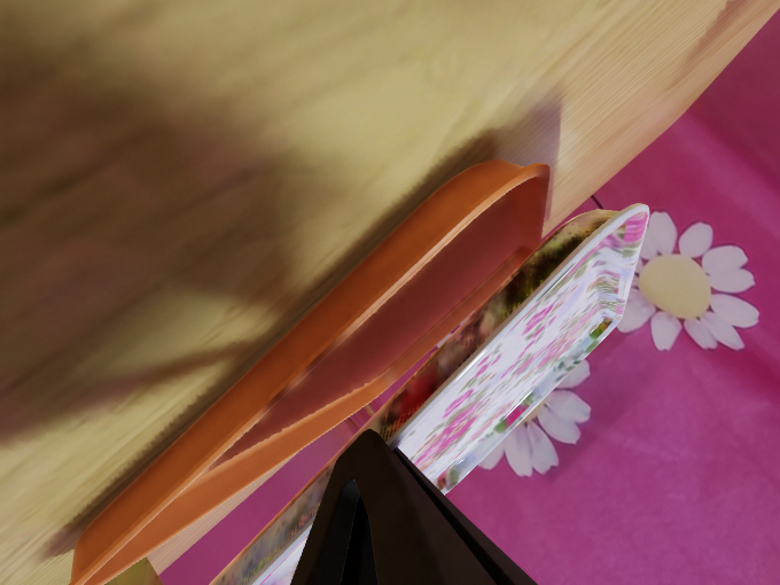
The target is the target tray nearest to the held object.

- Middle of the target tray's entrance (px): [413, 346]
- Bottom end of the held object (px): [481, 402]
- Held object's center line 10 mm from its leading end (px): [492, 416]
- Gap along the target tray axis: 53.4 mm
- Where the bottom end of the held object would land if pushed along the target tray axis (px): [425, 335]
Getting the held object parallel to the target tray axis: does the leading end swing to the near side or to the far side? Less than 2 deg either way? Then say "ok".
Near side
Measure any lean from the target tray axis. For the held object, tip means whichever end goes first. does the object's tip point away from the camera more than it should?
yes
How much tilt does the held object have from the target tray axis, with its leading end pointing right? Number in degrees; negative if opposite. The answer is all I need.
0
